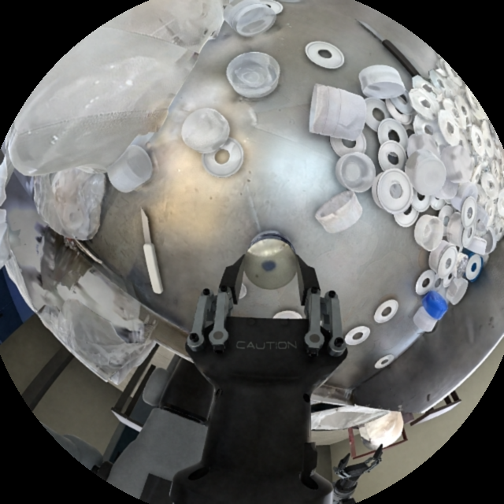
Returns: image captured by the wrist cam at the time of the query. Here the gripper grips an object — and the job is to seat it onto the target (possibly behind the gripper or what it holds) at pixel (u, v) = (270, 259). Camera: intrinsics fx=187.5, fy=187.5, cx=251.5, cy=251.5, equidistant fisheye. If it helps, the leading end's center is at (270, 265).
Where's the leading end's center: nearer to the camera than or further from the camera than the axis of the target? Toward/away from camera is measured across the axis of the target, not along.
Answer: Nearer
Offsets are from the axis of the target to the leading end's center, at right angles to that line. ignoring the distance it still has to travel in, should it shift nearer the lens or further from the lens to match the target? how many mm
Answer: further from the lens, 6 mm
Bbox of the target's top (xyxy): [245, 234, 296, 281]
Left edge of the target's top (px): (245, 258)
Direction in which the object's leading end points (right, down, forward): [0.11, -0.31, 0.95]
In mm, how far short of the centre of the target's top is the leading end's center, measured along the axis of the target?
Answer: Can't tell exactly at this size: roughly 10 to 34 mm. A closer look would settle it.
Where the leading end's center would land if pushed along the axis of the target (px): (270, 254)
